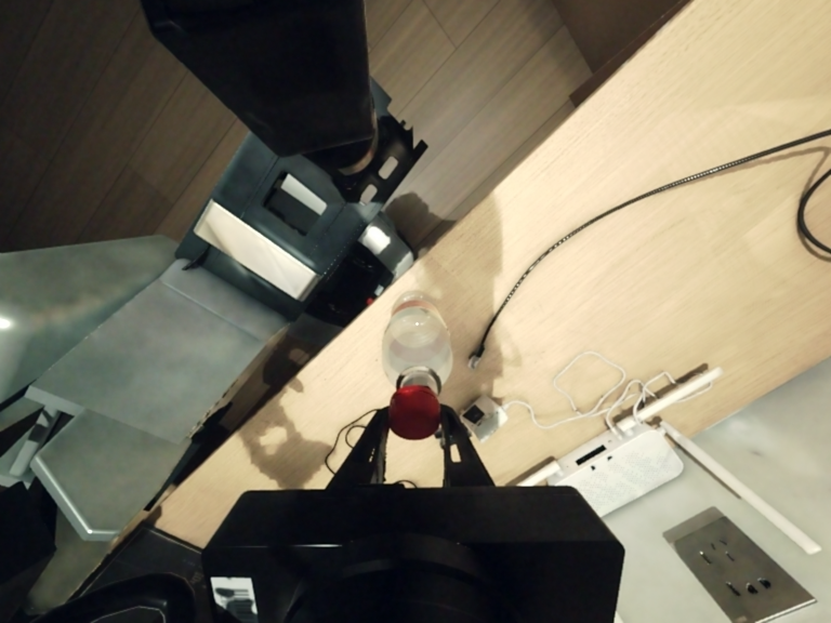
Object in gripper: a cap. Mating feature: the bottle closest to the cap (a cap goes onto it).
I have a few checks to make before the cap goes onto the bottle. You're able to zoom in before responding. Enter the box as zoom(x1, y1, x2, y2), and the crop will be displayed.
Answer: zoom(370, 350, 480, 460)
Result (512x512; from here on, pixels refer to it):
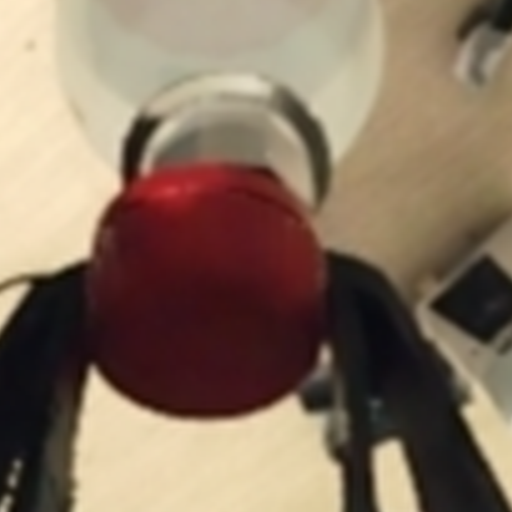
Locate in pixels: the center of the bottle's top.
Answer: [228, 238]
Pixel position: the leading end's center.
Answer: [205, 244]
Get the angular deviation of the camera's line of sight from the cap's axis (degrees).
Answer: 51 deg
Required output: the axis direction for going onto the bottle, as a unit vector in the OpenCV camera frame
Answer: [-0.02, -0.31, 0.95]
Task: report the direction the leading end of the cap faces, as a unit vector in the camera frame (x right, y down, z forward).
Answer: [-0.01, -0.52, 0.85]
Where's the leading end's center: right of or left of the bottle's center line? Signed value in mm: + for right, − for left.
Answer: -3.3
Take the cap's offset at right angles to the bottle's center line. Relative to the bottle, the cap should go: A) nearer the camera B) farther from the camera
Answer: B
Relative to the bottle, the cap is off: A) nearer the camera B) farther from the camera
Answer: A
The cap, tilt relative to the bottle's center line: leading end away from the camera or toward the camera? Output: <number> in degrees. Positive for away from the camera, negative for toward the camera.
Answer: -13
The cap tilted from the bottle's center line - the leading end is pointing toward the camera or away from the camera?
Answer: toward
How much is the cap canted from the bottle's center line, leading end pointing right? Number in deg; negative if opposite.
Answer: 1
